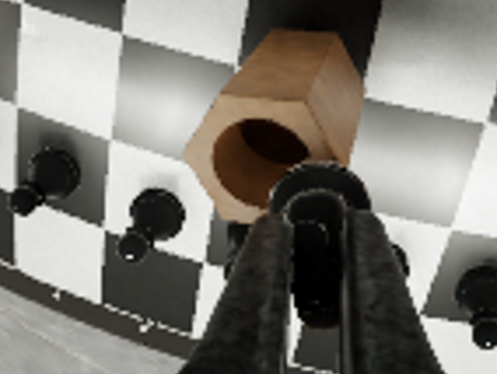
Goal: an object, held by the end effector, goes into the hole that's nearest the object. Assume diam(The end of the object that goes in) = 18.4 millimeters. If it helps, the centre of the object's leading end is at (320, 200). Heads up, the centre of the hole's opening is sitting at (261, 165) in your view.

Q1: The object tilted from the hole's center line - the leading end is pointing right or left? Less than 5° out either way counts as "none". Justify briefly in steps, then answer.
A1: Leading end at (320, 200)
30 mm back along its center line: (316, 305)
If it were straight, that would be at (288, 301)
The difference has a component of 27.1 px right
At about 7.01 px/mm, that's 27.1 / 7.01 = 3.9 mm
Its tail end leans asin(3.9 / 30) = 7° that way, so its leading end points left
Answer: left
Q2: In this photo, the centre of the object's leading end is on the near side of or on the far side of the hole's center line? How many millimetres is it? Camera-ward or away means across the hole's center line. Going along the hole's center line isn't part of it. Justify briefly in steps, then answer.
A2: Leading end at (320, 200), hole at (261, 165)
Gap along the axis ≈ 1.5 mm
Pushed straight in, it lands at (321, 196)
Its miss has a component of 7.2 px to the far side
Scale that way ≈ 4.58 px/mm
Offset = 7.2 / 4.58 = 1.6 mm
Answer: far side, 1.6 mm
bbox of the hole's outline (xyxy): [211, 118, 312, 208]
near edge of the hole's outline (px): (277, 122)
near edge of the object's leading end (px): (337, 160)
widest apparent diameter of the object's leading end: 98 px
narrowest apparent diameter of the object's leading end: 81 px
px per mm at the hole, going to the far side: 4.6
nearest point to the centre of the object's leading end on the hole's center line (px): (259, 168)
